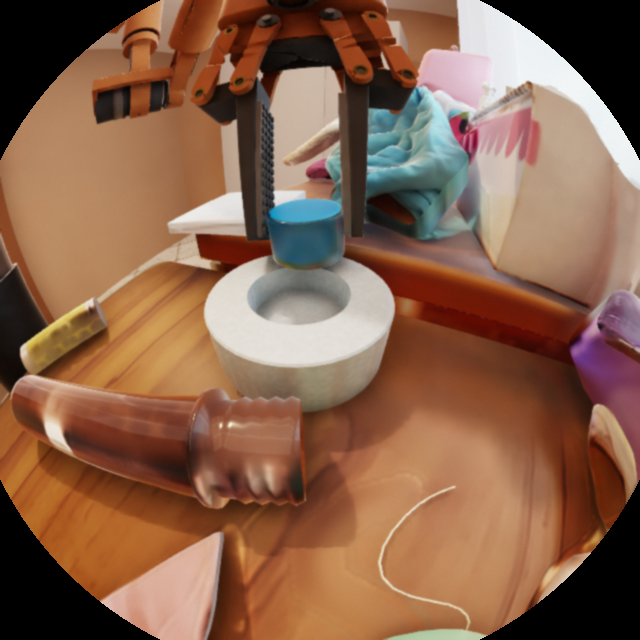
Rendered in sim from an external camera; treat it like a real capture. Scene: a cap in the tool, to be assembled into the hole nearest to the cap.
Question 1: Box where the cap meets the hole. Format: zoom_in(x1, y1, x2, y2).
zoom_in(230, 180, 400, 350)
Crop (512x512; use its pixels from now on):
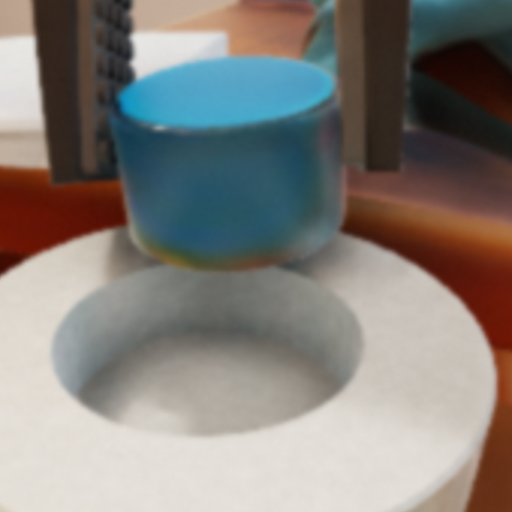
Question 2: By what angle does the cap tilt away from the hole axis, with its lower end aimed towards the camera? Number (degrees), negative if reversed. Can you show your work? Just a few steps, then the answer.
If it were straight, the cap would be seen about 66° from end-on
It's seen about 61° from end-on
Its back end leans 66 - 61 = 5° closer to the camera, so its lower end points farther from the camera
=> -5
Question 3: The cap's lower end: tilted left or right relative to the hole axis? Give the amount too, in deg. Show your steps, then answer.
Lower end at (236, 215)
20 mm back along its center line: (226, 90)
If it were straight, that would be at (237, 86)
The difference has a component of 11.0 px left
At about 7.29 px/mm, that's 11.0 / 7.29 = 1.5 mm
Its back end leans asin(1.5 / 20) = 4° that way, so its lower end points right
=> 4° right
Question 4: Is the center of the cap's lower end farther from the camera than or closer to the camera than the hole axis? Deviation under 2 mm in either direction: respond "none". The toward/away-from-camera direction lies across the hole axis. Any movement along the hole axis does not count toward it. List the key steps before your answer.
Lower end at (236, 215), hole at (207, 332)
Gap along the axis ≈ 2.9 mm
Pushed straight in, it lands at (237, 232)
Its miss has a component of 98.6 px farther from the camera
Scale that way ≈ 3.55 px/mm
Offset = 98.6 / 3.55 = 27.8 mm
=> Farther
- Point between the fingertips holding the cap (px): (229, 160)
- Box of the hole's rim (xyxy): [52, 259, 363, 436]
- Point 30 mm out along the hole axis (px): (200, 87)
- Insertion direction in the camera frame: [-0.02, 0.76, 0.65]
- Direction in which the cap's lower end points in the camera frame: [0.05, 0.70, 0.71]
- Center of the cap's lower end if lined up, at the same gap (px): (206, 312)
